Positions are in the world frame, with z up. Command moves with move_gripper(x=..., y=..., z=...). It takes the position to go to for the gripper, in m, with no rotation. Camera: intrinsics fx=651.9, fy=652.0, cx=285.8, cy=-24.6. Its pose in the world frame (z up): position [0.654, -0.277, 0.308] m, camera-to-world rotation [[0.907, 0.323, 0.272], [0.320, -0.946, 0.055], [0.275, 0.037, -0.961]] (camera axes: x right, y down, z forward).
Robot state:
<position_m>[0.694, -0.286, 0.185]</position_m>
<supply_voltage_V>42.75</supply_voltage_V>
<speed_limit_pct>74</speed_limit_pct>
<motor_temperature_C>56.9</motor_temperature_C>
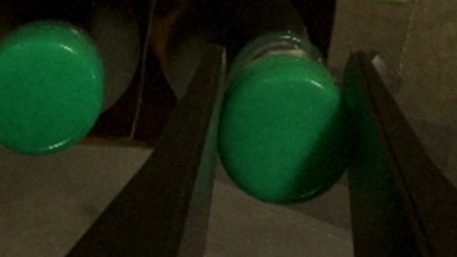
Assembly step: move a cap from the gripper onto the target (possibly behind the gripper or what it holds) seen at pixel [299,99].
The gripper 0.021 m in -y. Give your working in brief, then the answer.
Now at [0.694, -0.286, 0.185]
Move by [0.000, -0.021, 0.000]
x: 0.694 + 0.000 = 0.694
y: -0.286 - 0.021 = -0.307
z: 0.185 + 0.000 = 0.185
Final answer: move_gripper(x=0.694, y=-0.307, z=0.185)

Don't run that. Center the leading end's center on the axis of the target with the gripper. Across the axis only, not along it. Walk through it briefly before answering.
Now at [0.694, -0.286, 0.185]
Move by [0.008, 0.002, 0.000]
x: 0.694 + 0.008 = 0.702
y: -0.286 + 0.002 = -0.284
z: 0.185 + 0.000 = 0.185
Final answer: move_gripper(x=0.702, y=-0.284, z=0.185)
